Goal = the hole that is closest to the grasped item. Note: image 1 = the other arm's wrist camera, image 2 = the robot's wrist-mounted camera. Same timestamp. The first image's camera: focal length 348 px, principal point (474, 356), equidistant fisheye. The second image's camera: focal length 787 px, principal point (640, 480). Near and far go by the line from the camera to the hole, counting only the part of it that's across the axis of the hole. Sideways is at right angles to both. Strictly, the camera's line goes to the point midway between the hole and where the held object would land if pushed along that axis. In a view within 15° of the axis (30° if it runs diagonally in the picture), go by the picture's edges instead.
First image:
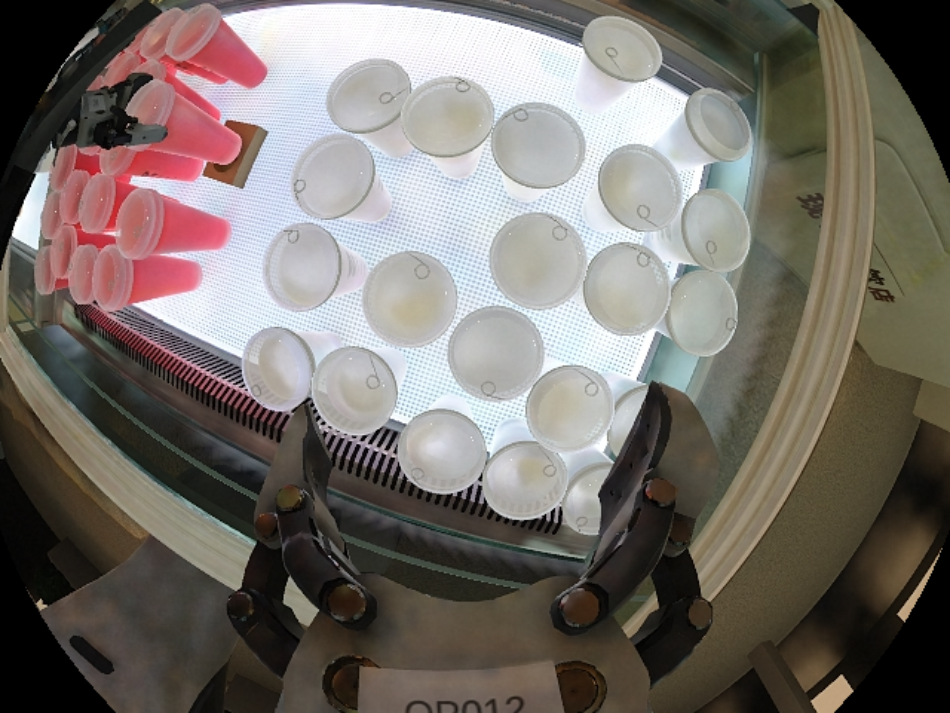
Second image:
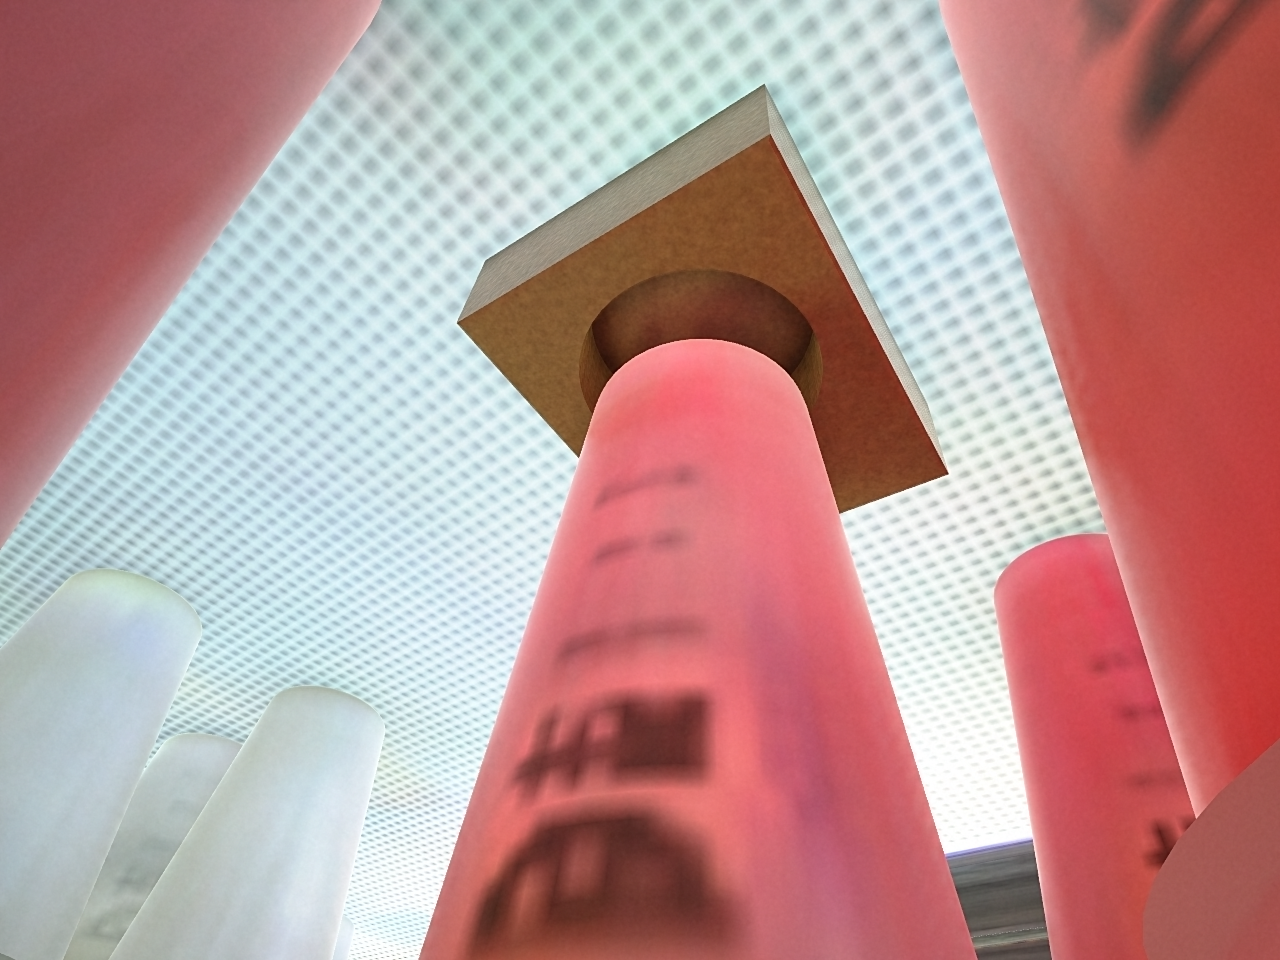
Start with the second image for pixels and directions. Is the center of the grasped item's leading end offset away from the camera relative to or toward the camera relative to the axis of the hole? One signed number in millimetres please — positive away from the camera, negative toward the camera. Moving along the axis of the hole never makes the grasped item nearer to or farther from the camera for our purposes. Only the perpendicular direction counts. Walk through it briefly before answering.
The second image: leading end at (699, 425), hole at (699, 379)
The first image: leading end at (229, 149), hole at (226, 155)
Let g be the gap along the axis, d the offset away from the second image's camera, and s the offset to the right in the second image
s ≈ 0.6 mm
In the second image it looks 11.4 mm out along the axis: 0.58 g + 0.81 d = 11.4
In the first image it looks -1.3 mm out along the axis: 0.72 g - 0.32 d + 0.61 s = -1.3
Solving: g = 3.0 mm, d = 11.9 mm
Final answer: +11.9
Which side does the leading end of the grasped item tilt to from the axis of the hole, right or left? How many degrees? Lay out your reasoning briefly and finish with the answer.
Leading end at (699, 425)
50 mm back along its center line: (698, 577)
If it were straight, that would be at (694, 579)
The difference has a component of 4.2 px right
At about 4.91 px/mm, that's 4.2 / 4.91 = 0.9 mm
Its rear end leans asin(0.9 / 50) = 1° that way, so its leading end points left
Final answer: Left, 1 degree
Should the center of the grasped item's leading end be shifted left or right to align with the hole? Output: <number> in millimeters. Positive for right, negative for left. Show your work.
Leading end at (699, 425), hole at (699, 379)
Gap along the axis ≈ 2.9 mm
Pushed straight in, it lands at (700, 418)
Its miss has a component of 2.6 px right
Scale that way ≈ 4.04 px/mm
Offset = 2.6 / 4.04 = 0.6 mm
Final answer: -0.6
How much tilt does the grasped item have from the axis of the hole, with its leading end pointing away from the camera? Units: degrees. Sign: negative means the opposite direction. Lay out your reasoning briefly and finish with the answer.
If it were straight, the grasped item would be seen about 39° from end-on
It's seen about 38° from end-on
Its rear end leans 39 - 38 = 1° toward the camera, so its leading end points away from the camera
Final answer: +1
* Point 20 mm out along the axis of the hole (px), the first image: (218, 152)
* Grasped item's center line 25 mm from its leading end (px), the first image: (220, 145)
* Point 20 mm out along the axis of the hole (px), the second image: (696, 431)
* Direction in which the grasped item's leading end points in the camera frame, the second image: [0.06, -0.67, 0.74]
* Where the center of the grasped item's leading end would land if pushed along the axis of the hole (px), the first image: (230, 150)
